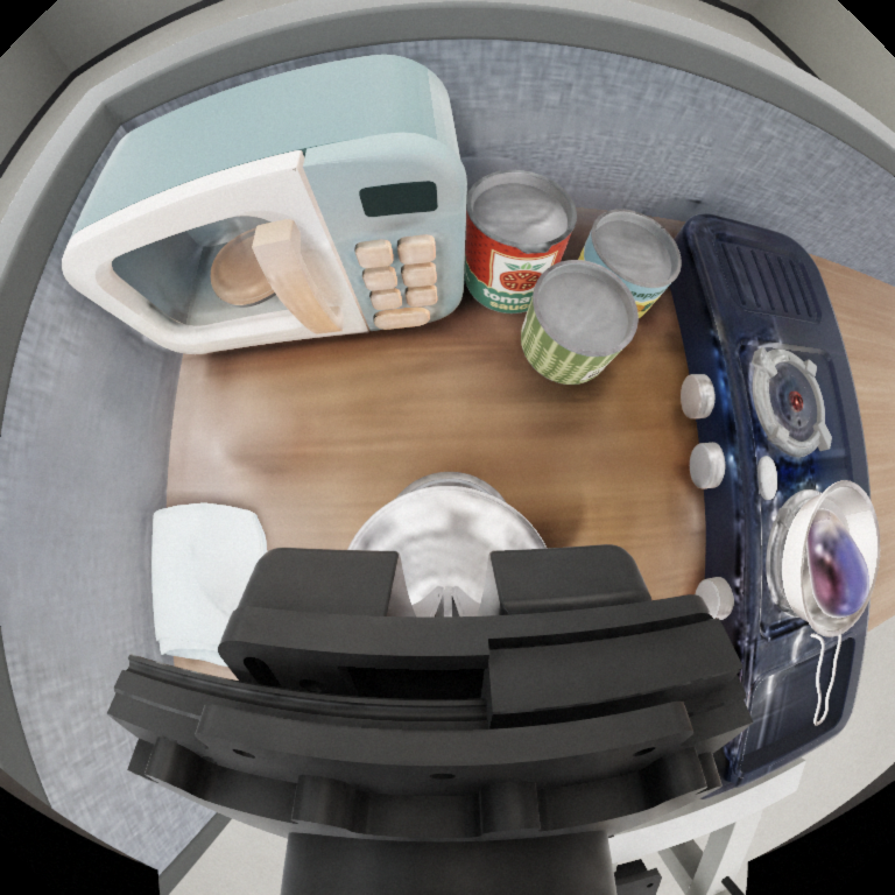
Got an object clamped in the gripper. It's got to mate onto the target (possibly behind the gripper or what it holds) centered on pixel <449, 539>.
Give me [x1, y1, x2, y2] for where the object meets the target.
[260, 350, 690, 780]
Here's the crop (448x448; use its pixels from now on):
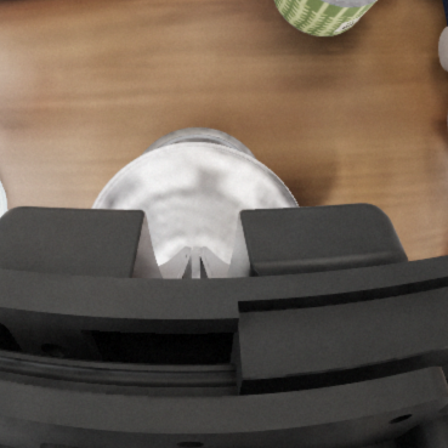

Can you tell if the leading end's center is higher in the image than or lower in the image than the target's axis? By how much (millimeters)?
24 mm lower

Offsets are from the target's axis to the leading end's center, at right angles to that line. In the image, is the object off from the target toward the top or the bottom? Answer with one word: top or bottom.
bottom

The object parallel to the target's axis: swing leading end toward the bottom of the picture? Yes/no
yes

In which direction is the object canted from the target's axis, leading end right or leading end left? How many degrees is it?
1.6° left

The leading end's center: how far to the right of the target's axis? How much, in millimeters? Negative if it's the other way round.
0

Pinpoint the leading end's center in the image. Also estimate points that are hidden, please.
(197, 256)

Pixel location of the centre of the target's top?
(197, 197)

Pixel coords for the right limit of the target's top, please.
(268, 196)

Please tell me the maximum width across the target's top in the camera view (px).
142

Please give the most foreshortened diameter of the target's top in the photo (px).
139

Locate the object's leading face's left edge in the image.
(83, 253)

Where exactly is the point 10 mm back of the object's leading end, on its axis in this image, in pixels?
(197, 263)

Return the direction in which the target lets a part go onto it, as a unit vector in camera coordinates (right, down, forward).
[0.02, 0.17, 0.99]

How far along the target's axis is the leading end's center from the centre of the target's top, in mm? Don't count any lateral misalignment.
Can't tell exactly when looking along the axis: about 13 to 34 mm. A side view would settle it.

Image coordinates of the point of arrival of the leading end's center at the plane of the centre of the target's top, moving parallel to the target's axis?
(197, 248)
